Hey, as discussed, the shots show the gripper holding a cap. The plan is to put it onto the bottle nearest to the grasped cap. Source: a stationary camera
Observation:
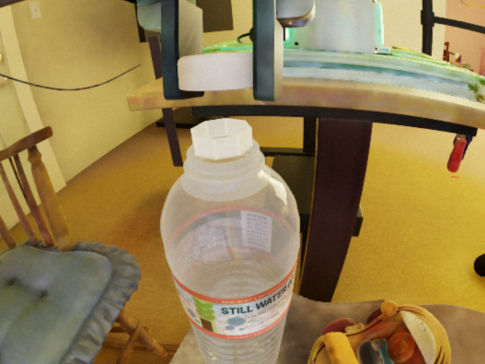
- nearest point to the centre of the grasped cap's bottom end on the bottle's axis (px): (215, 85)
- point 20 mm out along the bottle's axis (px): (214, 74)
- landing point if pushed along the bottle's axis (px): (224, 128)
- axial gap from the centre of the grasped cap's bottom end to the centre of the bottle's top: 16.2 mm
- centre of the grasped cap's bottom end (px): (220, 85)
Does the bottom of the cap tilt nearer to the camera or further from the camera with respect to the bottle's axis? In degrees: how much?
nearer, 5°
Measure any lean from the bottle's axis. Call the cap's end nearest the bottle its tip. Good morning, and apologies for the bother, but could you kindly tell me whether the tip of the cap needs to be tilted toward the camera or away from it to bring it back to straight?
Away
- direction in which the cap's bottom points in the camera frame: [0.07, 0.86, 0.51]
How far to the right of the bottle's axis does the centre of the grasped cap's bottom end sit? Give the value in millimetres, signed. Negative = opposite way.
1.6
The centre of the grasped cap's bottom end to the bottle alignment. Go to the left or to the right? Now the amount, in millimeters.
left, 1.6 mm
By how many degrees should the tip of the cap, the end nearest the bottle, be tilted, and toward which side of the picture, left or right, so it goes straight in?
3° to the right
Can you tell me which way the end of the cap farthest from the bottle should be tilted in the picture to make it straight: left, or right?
Left
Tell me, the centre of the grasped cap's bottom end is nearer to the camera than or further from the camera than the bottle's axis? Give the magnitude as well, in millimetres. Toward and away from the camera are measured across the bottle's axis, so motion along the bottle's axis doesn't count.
nearer, 0.6 mm
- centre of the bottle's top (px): (220, 128)
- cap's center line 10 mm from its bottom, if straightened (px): (217, 56)
